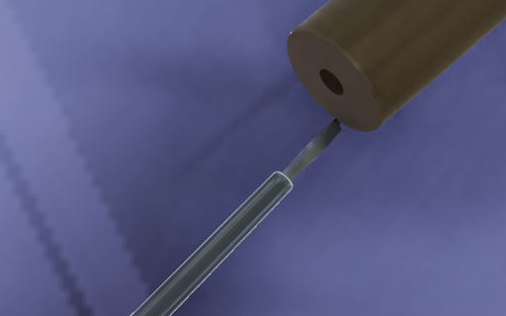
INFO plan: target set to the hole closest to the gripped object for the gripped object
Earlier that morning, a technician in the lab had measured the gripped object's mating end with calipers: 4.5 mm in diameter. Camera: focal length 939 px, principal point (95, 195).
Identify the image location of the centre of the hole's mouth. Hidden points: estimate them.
(331, 82)
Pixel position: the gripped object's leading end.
(338, 124)
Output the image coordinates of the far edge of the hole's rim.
(326, 86)
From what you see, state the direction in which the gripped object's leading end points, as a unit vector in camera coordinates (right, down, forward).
[0.71, -0.69, 0.16]
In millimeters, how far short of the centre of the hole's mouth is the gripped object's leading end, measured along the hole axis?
2.7 mm
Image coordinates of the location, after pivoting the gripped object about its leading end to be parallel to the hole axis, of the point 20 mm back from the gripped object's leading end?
(255, 193)
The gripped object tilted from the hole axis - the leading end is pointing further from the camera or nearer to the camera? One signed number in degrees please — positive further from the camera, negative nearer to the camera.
0
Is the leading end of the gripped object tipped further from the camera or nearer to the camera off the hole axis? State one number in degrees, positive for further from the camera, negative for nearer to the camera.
0
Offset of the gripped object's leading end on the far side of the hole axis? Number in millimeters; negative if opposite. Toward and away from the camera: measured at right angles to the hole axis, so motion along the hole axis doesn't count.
+3.5
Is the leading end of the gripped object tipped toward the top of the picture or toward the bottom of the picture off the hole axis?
Up
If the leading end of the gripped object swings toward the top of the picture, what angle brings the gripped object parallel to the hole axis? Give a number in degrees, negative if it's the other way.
-5
